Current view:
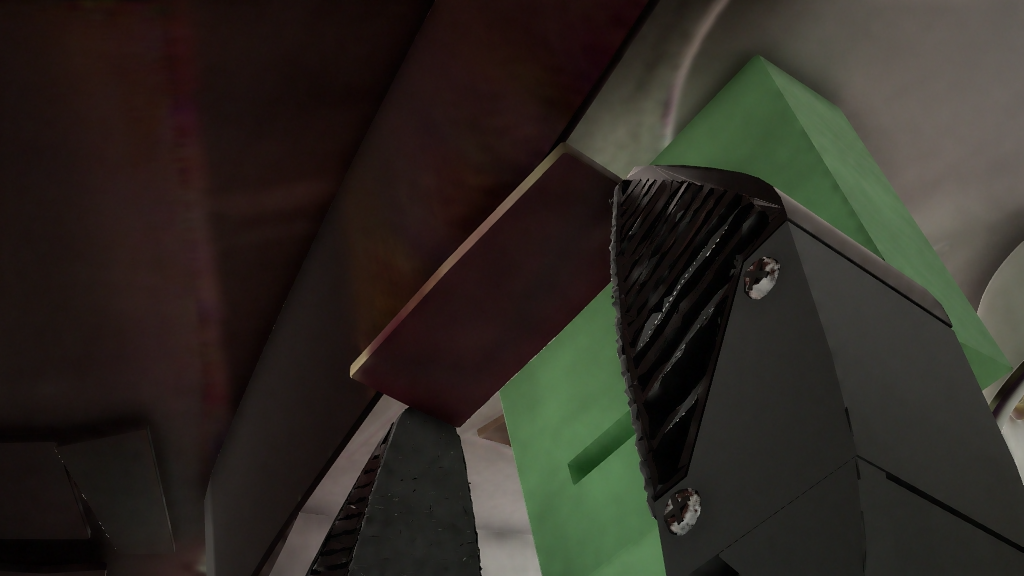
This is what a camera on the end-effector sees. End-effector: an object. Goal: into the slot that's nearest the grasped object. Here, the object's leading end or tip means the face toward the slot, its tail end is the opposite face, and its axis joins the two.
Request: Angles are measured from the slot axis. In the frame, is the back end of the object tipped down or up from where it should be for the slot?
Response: up

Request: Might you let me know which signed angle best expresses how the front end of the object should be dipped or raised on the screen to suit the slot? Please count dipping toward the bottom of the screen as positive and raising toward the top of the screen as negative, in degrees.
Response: -7.1°

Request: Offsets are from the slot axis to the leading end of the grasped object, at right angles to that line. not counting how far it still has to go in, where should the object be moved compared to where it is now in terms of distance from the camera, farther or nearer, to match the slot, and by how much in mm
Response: nearer, 1.8 mm

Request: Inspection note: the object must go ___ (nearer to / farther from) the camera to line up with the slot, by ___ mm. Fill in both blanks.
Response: Nearer to, 1.8 mm

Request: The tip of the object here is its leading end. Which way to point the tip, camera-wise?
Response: Away from the camera.

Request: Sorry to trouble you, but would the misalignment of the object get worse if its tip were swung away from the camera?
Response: No
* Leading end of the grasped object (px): (558, 331)
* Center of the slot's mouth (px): (675, 384)
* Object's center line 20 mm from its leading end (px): (464, 280)
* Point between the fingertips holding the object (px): (527, 292)
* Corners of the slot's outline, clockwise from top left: (567, 463), (793, 266), (805, 289), (573, 486)
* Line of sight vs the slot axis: 46.6°
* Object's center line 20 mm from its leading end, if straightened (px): (465, 296)
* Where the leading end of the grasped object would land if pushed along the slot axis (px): (672, 374)
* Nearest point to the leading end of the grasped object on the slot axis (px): (561, 341)
